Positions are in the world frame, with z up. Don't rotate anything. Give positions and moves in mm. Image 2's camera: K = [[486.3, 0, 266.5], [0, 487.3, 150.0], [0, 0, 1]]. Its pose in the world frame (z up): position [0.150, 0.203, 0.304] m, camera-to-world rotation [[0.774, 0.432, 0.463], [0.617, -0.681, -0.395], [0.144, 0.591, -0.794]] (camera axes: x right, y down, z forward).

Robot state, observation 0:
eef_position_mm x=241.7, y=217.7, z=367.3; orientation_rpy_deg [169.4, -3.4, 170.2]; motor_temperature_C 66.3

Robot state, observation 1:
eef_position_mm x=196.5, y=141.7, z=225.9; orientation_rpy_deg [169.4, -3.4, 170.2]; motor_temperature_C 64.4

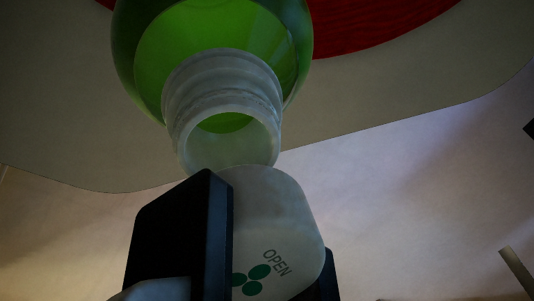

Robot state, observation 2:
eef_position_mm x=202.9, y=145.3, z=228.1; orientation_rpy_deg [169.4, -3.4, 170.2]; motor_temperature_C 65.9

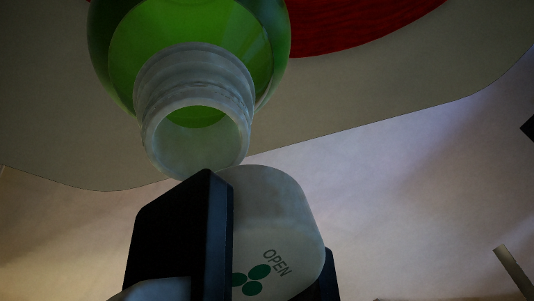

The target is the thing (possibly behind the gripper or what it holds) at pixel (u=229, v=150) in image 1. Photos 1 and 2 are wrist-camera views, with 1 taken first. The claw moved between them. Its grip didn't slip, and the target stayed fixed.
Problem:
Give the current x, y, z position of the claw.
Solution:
x=202.9, y=145.3, z=228.1
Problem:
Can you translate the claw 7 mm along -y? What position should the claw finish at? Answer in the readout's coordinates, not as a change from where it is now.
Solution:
x=202.9, y=138.3, z=228.1
